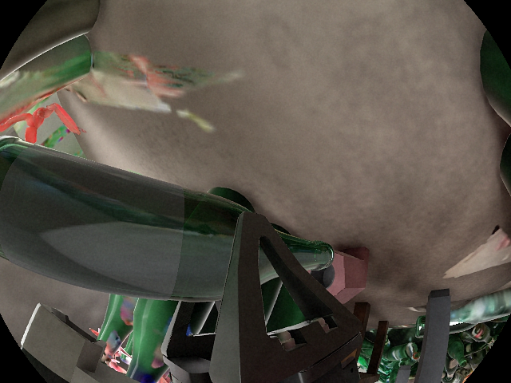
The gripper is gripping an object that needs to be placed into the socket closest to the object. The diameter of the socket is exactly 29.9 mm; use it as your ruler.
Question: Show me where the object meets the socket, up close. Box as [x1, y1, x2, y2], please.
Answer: [230, 200, 380, 350]
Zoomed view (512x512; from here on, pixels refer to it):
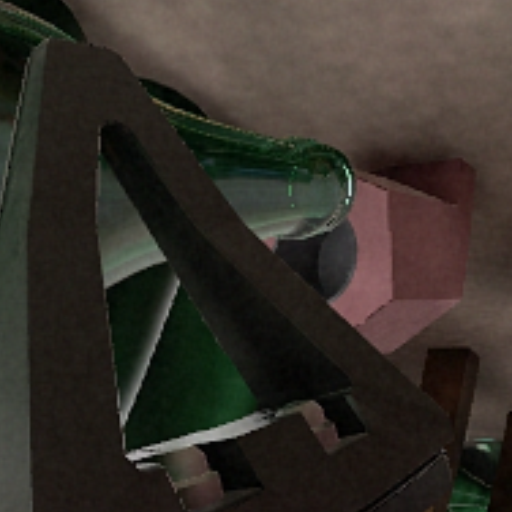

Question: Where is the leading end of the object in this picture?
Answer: (321, 188)

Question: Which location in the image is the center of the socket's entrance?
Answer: (312, 256)

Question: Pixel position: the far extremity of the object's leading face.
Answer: (287, 184)

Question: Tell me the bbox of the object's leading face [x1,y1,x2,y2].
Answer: [286, 145, 358, 231]

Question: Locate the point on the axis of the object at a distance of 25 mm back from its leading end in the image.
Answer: (270, 187)

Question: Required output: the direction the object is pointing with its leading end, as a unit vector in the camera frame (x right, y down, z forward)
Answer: [0.80, 0.24, 0.55]

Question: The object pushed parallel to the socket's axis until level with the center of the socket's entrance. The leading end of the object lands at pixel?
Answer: (328, 189)

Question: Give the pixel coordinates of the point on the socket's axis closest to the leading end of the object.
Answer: (305, 255)

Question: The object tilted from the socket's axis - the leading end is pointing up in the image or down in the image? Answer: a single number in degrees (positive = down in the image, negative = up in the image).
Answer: -7

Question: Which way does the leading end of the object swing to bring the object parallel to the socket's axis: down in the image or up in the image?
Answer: Down

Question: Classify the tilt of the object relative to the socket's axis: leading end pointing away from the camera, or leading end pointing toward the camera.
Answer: Away
